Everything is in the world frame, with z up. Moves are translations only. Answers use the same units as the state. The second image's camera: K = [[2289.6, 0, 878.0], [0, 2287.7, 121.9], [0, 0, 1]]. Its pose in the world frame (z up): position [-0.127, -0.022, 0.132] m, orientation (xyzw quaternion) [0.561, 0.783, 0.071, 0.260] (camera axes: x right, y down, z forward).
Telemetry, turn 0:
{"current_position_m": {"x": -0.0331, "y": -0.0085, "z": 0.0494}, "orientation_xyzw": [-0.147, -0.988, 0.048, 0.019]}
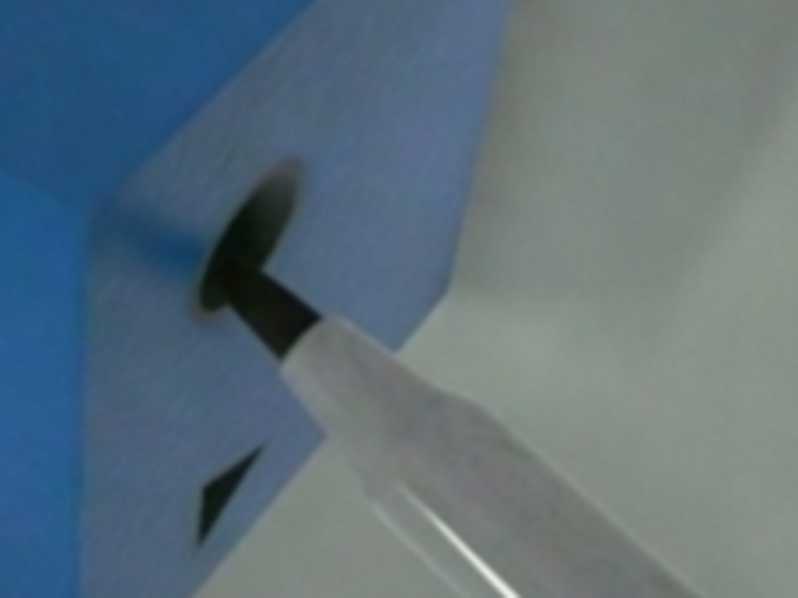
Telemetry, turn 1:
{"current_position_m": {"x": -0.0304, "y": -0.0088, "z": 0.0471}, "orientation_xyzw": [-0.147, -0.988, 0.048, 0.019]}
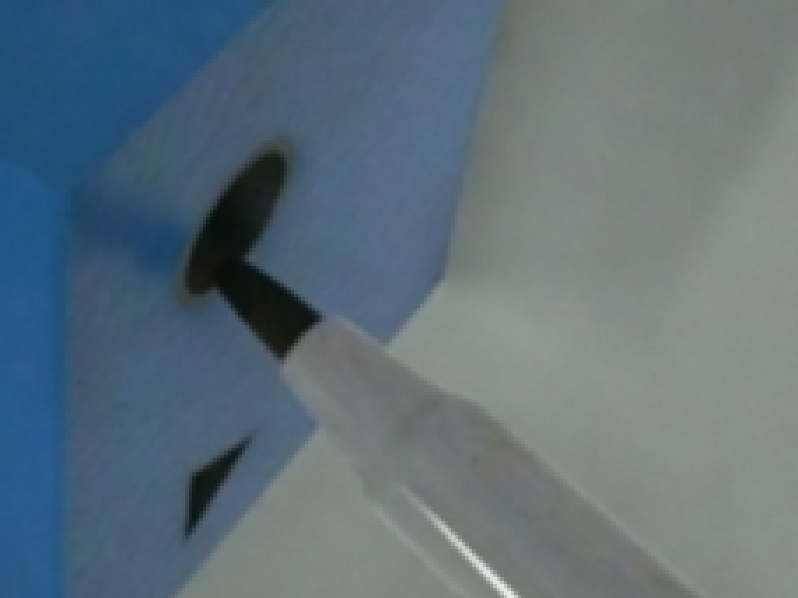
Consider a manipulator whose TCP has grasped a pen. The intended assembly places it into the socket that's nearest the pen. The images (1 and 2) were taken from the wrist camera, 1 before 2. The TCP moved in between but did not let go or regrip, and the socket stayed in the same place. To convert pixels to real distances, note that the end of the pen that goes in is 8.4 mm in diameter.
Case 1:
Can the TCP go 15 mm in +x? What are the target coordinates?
{"x": -0.0154, "y": -0.0088, "z": 0.0471}
